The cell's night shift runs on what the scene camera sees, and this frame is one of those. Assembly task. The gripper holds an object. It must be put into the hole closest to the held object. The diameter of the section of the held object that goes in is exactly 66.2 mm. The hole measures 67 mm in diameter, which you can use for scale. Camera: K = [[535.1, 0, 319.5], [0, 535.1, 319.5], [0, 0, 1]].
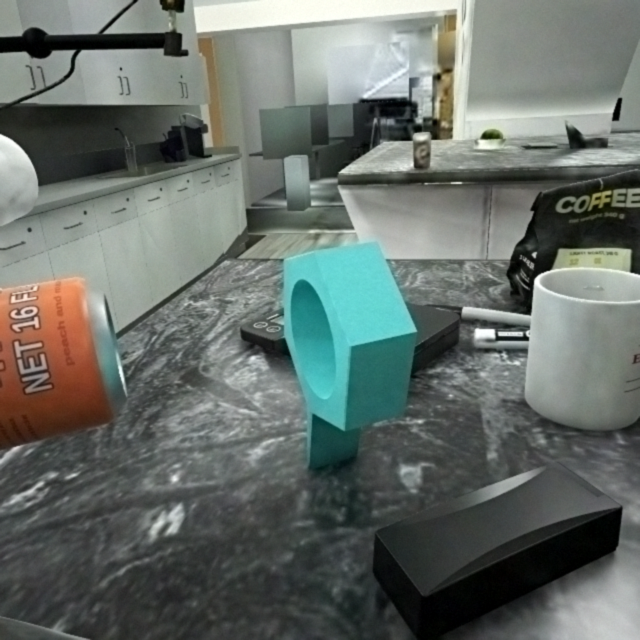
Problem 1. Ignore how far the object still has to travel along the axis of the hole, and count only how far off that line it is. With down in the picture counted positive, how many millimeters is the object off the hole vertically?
-16 mm
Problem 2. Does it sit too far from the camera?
No.
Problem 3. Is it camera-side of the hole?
Yes.
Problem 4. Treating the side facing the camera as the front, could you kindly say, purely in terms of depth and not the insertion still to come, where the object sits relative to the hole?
In front of it
